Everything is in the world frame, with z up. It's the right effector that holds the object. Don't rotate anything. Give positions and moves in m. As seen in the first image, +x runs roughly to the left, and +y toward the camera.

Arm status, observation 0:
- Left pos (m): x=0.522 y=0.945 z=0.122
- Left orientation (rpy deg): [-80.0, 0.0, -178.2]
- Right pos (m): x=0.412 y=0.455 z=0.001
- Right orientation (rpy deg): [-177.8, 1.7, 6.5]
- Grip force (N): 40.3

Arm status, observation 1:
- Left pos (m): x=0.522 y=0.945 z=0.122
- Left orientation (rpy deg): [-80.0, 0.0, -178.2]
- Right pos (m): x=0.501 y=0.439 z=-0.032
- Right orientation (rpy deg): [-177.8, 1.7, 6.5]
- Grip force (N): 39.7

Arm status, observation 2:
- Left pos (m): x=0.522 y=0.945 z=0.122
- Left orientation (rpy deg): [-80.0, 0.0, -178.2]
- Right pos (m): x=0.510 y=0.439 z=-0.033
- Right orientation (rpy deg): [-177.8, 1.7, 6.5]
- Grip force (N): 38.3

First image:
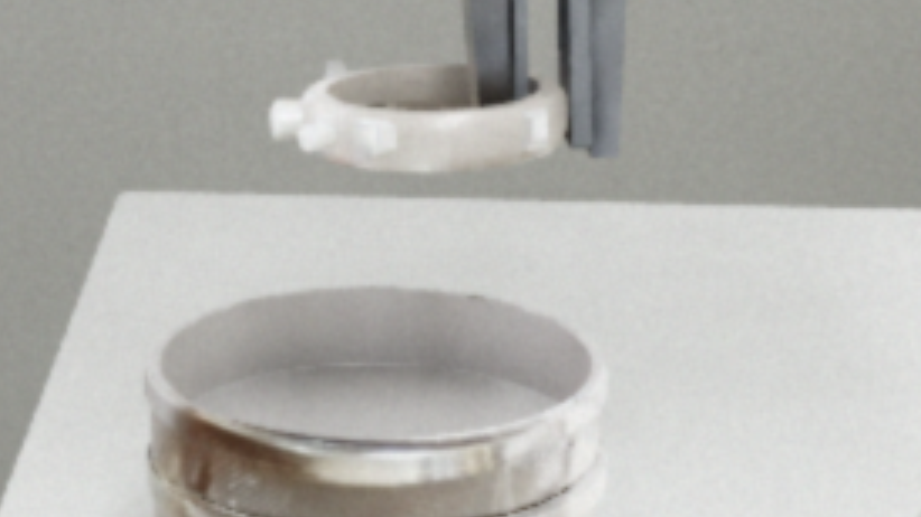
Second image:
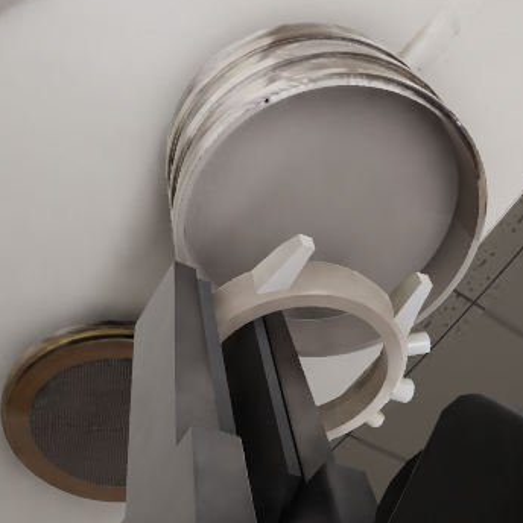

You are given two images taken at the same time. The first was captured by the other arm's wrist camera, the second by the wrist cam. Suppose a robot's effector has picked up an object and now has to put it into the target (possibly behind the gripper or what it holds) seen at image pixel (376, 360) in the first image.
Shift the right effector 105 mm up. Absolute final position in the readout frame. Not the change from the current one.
x=0.510 y=0.439 z=0.072

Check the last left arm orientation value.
[-80.0, 0.0, -178.2]

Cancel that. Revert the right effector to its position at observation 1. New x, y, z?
x=0.501 y=0.439 z=-0.032
